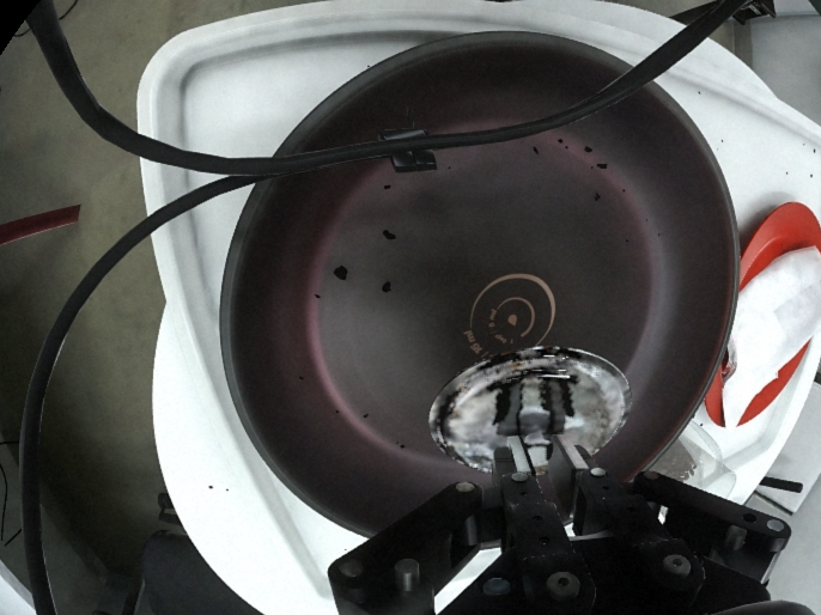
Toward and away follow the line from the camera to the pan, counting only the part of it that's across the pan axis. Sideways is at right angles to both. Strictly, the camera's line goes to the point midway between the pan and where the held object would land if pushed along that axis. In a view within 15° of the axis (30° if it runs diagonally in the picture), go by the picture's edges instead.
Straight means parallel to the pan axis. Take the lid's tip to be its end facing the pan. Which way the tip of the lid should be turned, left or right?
It should be turned to the left.

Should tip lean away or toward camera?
away

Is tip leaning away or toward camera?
toward

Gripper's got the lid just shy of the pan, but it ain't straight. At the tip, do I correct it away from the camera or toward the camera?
Away

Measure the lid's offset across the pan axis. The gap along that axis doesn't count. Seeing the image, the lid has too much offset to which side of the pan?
The left

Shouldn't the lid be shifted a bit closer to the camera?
Yes
